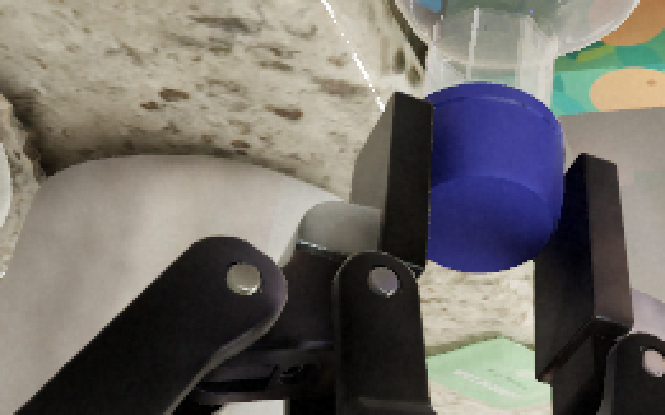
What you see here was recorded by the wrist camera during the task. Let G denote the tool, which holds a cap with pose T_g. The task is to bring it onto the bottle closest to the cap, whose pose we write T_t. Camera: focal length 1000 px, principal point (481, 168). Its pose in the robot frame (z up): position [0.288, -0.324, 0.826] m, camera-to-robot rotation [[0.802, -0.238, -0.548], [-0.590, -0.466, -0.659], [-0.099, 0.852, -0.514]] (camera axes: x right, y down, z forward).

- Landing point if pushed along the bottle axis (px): (483, 111)
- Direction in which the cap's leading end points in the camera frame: [-0.01, -0.69, 0.72]
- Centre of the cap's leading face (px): (479, 143)
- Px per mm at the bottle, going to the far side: 2.9
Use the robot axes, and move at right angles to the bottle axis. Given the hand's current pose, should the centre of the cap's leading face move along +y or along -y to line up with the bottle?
-y
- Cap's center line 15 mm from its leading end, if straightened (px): (471, 213)
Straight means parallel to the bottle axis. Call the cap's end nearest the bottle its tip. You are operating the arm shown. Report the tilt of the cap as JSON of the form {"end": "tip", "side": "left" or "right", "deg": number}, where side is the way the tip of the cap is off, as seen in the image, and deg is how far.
{"end": "tip", "side": "left", "deg": 4.8}
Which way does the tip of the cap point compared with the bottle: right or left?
Left
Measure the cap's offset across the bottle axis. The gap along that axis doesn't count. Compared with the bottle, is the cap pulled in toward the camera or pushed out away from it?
Pulled in
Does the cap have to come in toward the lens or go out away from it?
out
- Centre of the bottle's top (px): (482, 118)
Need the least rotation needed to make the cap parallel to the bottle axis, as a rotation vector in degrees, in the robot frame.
[9, -14, 0]
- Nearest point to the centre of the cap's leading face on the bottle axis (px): (479, 150)
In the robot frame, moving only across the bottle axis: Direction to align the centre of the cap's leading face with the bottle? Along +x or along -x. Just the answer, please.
-x
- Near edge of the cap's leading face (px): (485, 77)
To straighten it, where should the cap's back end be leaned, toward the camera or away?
It should be leaned away from the camera.
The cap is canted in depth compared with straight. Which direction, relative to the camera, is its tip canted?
Away from the camera
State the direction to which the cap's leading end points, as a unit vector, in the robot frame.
[-0.24, -0.15, -0.96]
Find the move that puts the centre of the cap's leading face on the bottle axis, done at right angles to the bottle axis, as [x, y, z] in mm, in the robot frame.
[-1.4, -1.7, 0.0]
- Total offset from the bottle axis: 2.2 mm
